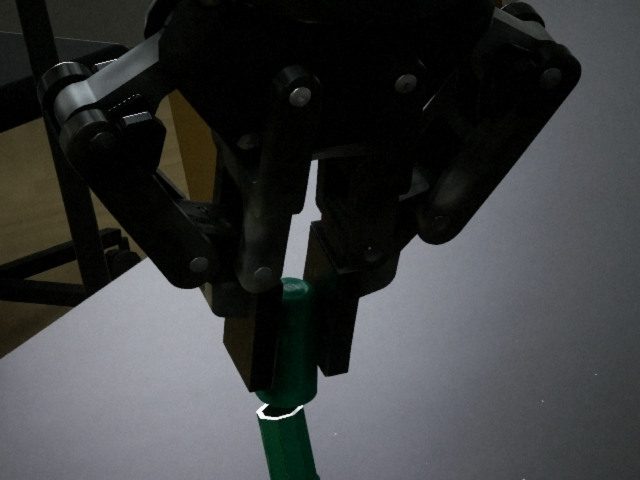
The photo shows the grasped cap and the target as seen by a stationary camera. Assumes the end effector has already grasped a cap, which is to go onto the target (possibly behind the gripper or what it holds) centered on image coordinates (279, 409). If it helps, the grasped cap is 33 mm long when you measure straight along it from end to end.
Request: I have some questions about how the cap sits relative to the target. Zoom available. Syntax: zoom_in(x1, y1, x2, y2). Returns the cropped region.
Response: zoom_in(150, 240, 380, 470)
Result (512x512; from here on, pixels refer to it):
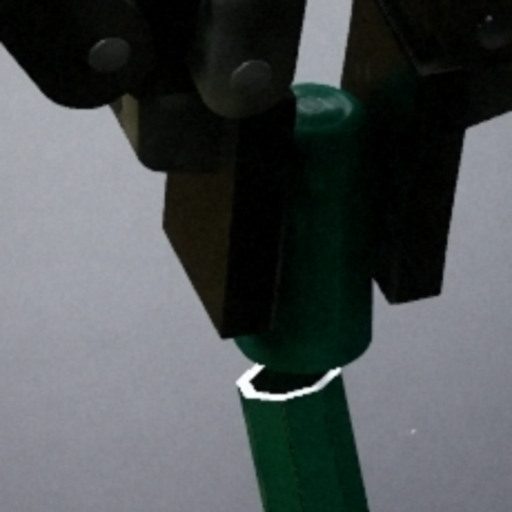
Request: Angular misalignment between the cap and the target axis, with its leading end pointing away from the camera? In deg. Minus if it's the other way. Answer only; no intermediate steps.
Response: 13
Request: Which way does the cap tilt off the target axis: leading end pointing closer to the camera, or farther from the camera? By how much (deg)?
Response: Farther, 13°
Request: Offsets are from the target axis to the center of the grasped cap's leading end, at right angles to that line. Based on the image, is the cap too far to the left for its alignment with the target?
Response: No
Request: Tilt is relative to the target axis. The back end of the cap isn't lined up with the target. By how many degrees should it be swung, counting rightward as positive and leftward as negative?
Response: -11°
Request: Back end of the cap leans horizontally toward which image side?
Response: Right
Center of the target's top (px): (288, 376)
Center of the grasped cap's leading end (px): (301, 333)
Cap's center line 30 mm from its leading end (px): (308, 129)
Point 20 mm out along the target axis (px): (258, 228)
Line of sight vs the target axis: 65°
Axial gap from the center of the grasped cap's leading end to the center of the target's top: 5.1 mm
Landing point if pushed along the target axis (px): (308, 370)
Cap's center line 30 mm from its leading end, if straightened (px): (255, 108)
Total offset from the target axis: 2.6 mm
